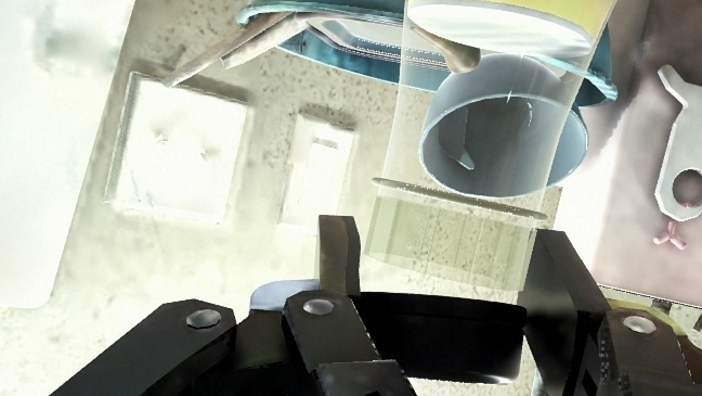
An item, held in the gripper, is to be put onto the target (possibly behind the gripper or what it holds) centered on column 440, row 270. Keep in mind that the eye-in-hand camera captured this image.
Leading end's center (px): (432, 301)
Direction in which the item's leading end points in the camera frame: [0.09, -0.98, 0.16]
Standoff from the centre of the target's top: 6.9 mm
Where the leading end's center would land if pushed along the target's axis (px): (440, 270)
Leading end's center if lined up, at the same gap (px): (432, 301)
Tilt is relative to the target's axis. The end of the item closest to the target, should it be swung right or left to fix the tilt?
It should be swung right.
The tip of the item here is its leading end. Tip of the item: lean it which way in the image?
Right
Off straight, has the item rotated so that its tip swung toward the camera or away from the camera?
Away from the camera
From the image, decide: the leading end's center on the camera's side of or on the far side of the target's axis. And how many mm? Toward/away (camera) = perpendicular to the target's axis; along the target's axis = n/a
Hard to tell from this view: somewhere between 7.0 mm to the camera's side and 5.0 mm to the far side. A closer look or another angle would help.
